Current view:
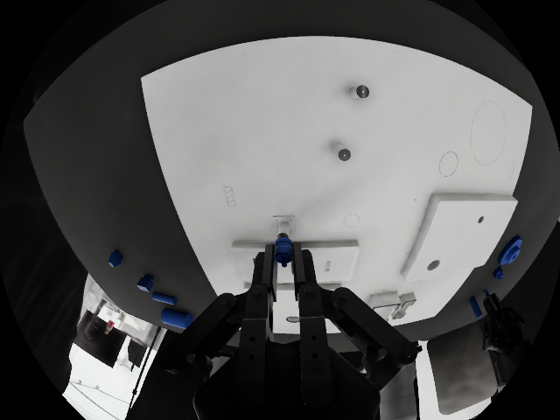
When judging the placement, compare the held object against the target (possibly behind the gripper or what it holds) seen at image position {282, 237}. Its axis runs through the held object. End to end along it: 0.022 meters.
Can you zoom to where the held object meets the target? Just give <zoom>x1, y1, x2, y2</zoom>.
<zoom>230, 190, 330, 290</zoom>
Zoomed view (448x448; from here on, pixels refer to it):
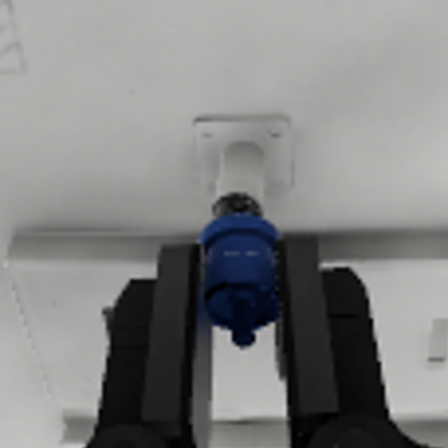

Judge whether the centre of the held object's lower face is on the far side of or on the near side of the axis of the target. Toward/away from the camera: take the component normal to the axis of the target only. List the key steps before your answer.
Leading end at (240, 241), target at (237, 213)
Gap along the axis ≈ 1.6 mm
Pushed straight on, it lands at (240, 234)
Its miss has a component of 20.7 px to the far side
Scale that way ≈ 4.27 px/mm
Offset = 20.7 / 4.27 = 4.8 mm
So: far side

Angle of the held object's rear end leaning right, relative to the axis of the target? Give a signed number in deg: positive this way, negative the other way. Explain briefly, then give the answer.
Leading end at (240, 241)
20 mm back along its center line: (241, 330)
If it were straight, that would be at (230, 326)
The difference has a component of 11.6 px right
At about 6.36 px/mm, that's 11.6 / 6.36 = 1.8 mm
Its rear end leans asin(1.8 / 20) = 5° that way, so its leading end points left
So: 5
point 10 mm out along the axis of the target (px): (232, 253)
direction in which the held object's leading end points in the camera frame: [0.00, -0.59, 0.81]
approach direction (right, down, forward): [0.09, -0.55, 0.83]
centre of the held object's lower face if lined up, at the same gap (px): (236, 219)
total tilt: 6°
